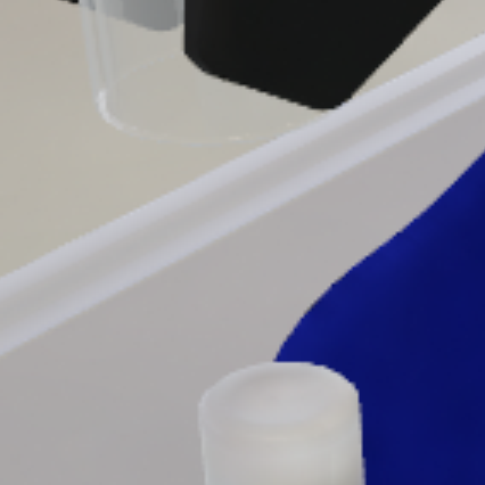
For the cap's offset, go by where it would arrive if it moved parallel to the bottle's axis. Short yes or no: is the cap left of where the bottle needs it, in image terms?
Yes
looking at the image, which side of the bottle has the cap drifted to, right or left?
left
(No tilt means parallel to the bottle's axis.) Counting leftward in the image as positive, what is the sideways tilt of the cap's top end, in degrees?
1.6°
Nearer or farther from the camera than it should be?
farther
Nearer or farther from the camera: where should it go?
nearer
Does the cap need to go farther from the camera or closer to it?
Closer to the camera, by 7.9 mm.
